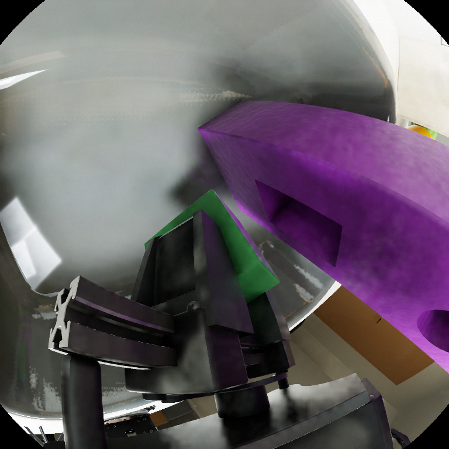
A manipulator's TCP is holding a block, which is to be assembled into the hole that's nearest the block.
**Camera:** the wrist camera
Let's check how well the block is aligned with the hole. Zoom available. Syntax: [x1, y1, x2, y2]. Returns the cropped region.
[150, 80, 380, 310]
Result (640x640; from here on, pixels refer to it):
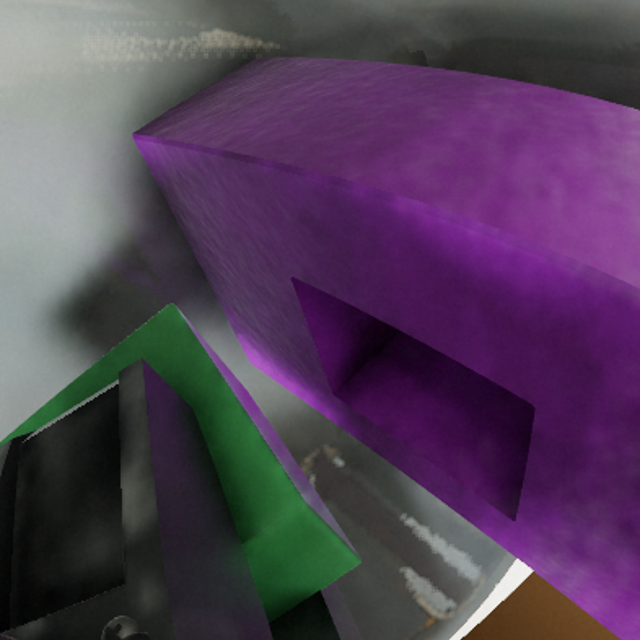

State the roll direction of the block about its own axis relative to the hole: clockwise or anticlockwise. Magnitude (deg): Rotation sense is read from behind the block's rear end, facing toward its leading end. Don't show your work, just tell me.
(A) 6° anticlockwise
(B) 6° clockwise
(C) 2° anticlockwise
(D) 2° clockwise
D

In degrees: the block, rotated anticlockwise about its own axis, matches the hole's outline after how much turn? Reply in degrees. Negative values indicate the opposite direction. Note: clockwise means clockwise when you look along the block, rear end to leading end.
2

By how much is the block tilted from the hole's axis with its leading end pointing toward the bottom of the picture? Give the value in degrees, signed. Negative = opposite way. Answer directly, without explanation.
7

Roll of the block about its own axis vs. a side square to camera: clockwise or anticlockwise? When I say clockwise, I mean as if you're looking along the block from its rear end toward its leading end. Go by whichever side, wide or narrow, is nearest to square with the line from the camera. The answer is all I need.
anticlockwise

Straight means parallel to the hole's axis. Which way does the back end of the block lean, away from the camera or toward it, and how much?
Away from the camera, 14 degrees.

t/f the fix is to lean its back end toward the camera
true
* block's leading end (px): (267, 429)
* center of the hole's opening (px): (408, 398)
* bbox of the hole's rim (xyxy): [289, 275, 535, 522]
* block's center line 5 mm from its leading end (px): (238, 451)
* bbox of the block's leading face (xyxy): [171, 300, 363, 562]
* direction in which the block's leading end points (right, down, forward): [0.79, -0.60, -0.12]
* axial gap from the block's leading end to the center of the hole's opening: 19 mm
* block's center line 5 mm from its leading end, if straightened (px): (240, 453)
